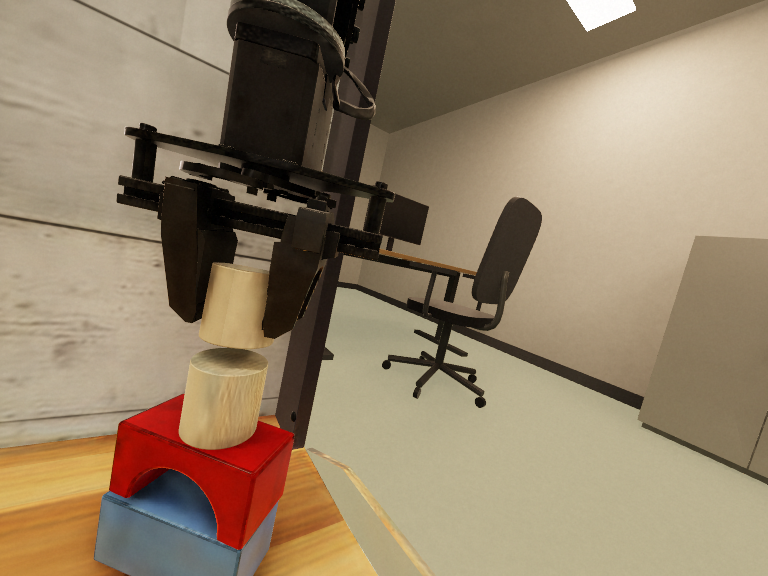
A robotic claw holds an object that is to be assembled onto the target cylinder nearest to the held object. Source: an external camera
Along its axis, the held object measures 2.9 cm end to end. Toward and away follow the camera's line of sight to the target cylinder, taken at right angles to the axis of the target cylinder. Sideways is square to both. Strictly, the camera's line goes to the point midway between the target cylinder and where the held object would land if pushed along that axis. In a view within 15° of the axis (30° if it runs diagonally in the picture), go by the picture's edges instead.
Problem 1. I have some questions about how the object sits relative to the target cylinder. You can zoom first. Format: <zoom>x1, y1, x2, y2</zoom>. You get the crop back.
<zoom>170, 260, 340, 430</zoom>
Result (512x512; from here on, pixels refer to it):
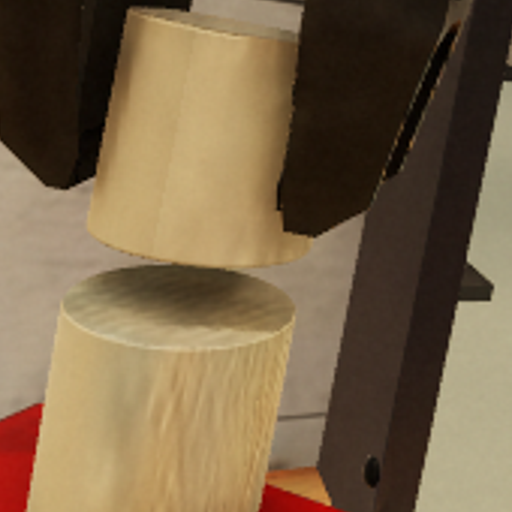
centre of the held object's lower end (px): [204, 236]
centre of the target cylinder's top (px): [185, 300]
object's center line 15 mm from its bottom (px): [225, 130]
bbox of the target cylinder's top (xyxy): [62, 262, 295, 346]
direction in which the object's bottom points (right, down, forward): [-0.21, 0.98, 0.04]

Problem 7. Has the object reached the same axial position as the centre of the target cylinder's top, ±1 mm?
no
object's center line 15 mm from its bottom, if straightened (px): [222, 131]
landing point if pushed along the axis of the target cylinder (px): [195, 286]

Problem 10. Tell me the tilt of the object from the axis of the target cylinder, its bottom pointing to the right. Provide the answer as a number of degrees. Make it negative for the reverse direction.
-1.2

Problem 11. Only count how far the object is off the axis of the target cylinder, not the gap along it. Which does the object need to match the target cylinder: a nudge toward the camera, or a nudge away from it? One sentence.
It needs a nudge toward the camera.

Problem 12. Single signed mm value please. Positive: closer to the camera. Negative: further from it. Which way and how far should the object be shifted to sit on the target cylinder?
4.9

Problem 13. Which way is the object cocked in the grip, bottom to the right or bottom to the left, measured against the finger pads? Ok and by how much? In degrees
0.0 degrees

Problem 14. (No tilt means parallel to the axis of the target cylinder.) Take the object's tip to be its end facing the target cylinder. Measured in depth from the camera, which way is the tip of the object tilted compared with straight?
Toward the camera

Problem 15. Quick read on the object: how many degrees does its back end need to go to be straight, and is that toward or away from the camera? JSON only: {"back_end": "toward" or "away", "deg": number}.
{"back_end": "toward", "deg": 2.9}
